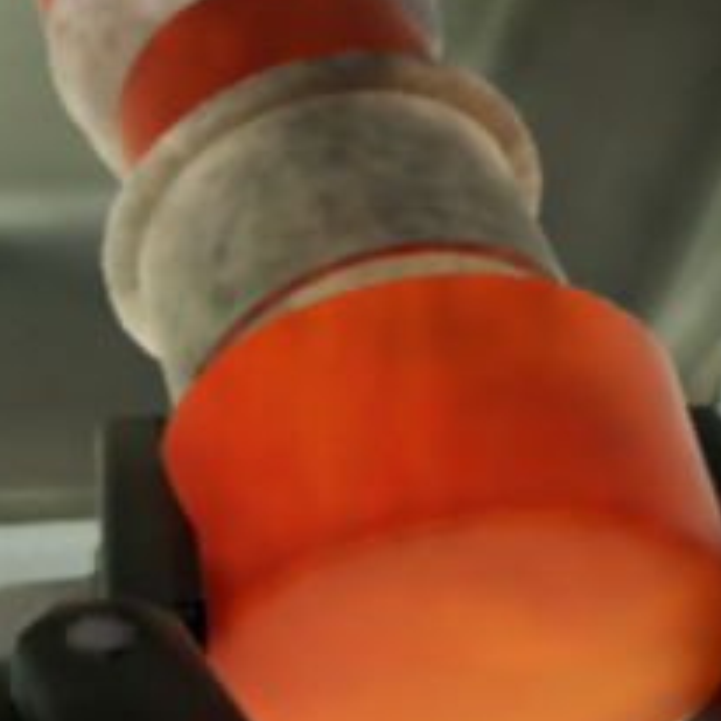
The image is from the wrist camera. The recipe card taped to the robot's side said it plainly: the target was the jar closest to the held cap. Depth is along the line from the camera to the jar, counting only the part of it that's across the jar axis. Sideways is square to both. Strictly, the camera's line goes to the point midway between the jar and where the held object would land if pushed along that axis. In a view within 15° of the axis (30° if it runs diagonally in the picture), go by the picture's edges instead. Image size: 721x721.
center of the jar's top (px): [386, 395]
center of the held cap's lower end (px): [416, 440]
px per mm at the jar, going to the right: 10.9
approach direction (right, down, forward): [-0.19, -0.67, 0.72]
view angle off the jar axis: 51°
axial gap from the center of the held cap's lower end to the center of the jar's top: 13 mm
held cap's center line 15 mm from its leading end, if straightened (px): [474, 581]
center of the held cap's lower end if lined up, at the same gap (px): [430, 503]
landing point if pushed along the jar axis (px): [372, 333]

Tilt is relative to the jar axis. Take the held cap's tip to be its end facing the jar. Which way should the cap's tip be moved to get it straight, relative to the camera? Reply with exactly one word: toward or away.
away

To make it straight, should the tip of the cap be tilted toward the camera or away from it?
The tip should be tilted 2° away from the camera.

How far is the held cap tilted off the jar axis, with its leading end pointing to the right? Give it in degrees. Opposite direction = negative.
9

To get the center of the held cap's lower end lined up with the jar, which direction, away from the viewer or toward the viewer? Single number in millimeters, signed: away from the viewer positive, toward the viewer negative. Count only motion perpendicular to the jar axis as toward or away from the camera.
9

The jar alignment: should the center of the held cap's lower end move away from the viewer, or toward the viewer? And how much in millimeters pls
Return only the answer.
9 mm away
